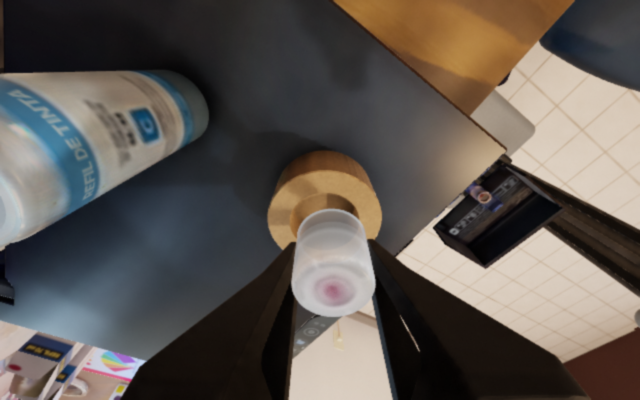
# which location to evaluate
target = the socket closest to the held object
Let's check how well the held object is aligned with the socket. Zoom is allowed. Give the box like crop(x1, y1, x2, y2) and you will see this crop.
crop(230, 130, 400, 300)
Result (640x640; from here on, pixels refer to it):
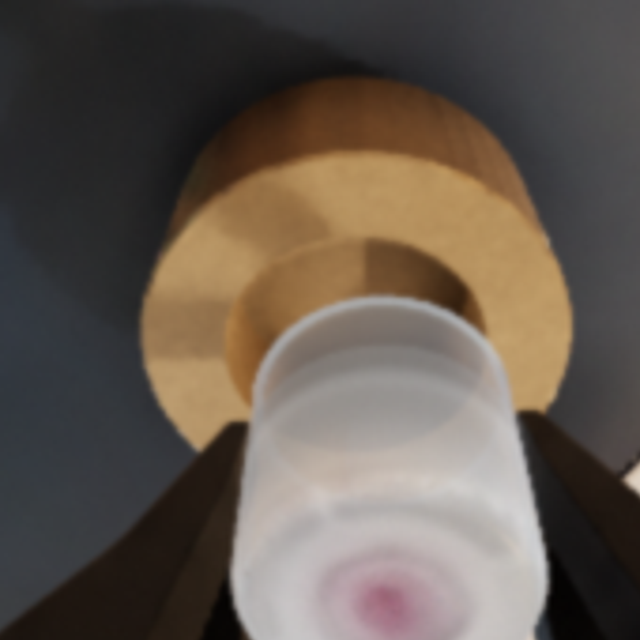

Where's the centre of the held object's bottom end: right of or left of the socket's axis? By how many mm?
Right, 3.2 mm

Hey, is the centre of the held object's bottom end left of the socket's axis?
No

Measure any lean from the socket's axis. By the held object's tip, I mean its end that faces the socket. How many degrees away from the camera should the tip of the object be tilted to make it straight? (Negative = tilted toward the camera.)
-4.0°

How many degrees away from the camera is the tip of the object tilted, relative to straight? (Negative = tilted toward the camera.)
4.0°

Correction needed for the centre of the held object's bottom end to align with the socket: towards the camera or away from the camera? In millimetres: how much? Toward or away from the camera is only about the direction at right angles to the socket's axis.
Towards, 0.5 mm

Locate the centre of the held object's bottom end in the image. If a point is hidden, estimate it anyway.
(381, 408)

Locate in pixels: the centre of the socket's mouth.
(355, 352)

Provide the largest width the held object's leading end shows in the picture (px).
258 px

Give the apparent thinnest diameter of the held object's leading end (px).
213 px

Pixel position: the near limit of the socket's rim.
(349, 236)

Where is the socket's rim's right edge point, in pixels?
(487, 346)

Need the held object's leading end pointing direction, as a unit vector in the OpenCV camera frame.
[0.02, -0.44, 0.90]

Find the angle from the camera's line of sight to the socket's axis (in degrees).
35.6°

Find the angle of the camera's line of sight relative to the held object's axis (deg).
35.2°

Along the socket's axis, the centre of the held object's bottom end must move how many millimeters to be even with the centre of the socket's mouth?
12.8 mm

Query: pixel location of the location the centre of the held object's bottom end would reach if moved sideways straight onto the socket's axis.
(357, 406)

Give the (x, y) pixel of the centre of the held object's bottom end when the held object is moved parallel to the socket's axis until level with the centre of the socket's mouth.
(377, 353)

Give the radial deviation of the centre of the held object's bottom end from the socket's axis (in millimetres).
3.3 mm
